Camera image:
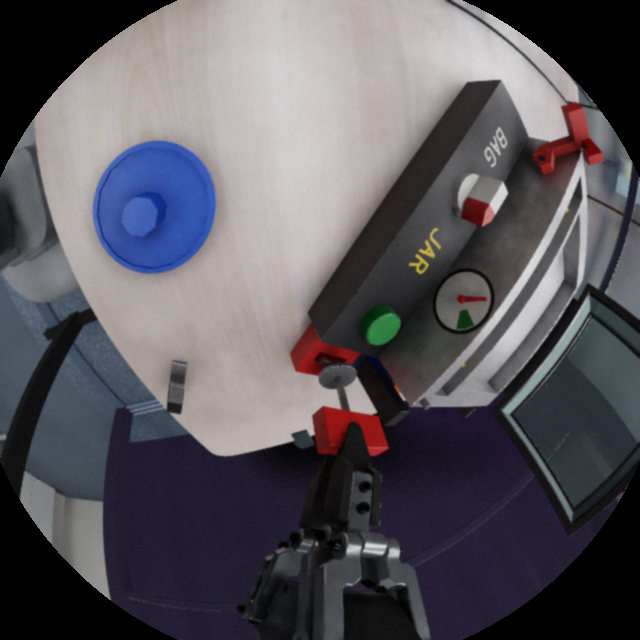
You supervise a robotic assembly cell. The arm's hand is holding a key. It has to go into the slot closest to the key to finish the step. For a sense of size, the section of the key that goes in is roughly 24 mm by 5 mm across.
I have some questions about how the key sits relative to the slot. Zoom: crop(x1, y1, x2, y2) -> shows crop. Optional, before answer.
crop(280, 320, 410, 450)
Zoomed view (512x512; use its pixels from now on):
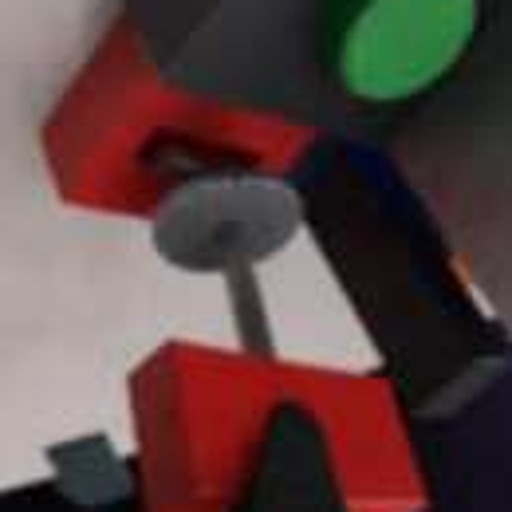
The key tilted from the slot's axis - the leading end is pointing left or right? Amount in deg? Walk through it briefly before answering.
Leading end at (212, 164)
30 mm back along its center line: (246, 302)
If it were straight, that would be at (277, 292)
The difference has a component of 32.2 px left
At about 6.23 px/mm, that's 32.2 / 6.23 = 5.2 mm
Its rear end leans asin(5.2 / 30) = 10° that way, so its leading end points right
So: 10° right
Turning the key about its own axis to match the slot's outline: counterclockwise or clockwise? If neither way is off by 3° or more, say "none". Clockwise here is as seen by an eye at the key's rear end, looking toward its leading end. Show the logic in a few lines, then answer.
Across its leading end, its midline runs from (158, 146) to (262, 181)
Matched to the slot, that would run from (159, 146) to (262, 181)
So it's rolled about 1° counterclockwise
So: none
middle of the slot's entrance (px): (202, 157)
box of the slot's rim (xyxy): [133, 128, 266, 183]
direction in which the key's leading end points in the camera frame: [-0.14, -0.62, 0.77]
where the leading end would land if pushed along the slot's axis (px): (203, 147)
